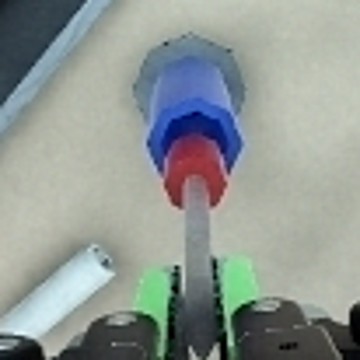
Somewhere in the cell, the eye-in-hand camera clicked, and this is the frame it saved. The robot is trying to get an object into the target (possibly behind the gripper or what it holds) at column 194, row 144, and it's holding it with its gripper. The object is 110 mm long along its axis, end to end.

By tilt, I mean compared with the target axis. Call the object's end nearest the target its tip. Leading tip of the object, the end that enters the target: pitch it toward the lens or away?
Away

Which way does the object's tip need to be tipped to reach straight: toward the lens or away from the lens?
Away from the lens, by 2°.

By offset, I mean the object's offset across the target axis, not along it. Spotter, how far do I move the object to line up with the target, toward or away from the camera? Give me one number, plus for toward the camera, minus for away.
+4 mm

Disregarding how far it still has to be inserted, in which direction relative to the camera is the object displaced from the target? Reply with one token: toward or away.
away
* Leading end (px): [194, 161]
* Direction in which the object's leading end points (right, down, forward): [-0.01, -0.26, 0.97]

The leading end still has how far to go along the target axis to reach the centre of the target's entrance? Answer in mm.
Hard to tell from this far: probably 0 to 20 mm. A closer look would help.
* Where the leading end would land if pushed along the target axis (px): [193, 156]
